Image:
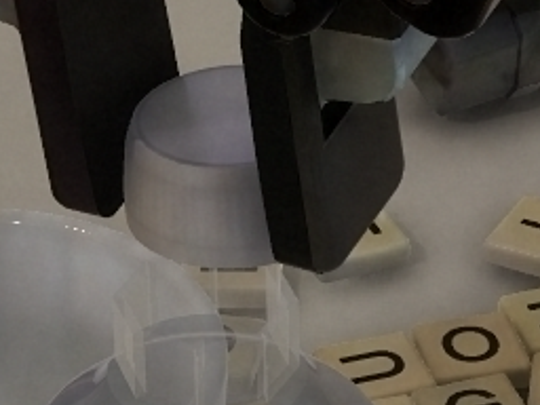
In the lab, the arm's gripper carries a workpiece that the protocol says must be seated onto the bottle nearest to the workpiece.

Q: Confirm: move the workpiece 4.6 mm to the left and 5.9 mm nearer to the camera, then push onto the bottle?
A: No. Tilt the workpiece's rear end 2.6° to the right, pivoting on its leading end. Then make that move, and guide it straight on.

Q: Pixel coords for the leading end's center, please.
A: [240, 206]

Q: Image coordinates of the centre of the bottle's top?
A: [204, 298]

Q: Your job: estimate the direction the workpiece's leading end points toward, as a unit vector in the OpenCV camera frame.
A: [0.06, 0.86, 0.50]

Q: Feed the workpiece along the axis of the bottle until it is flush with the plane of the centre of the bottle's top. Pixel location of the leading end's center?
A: [241, 269]
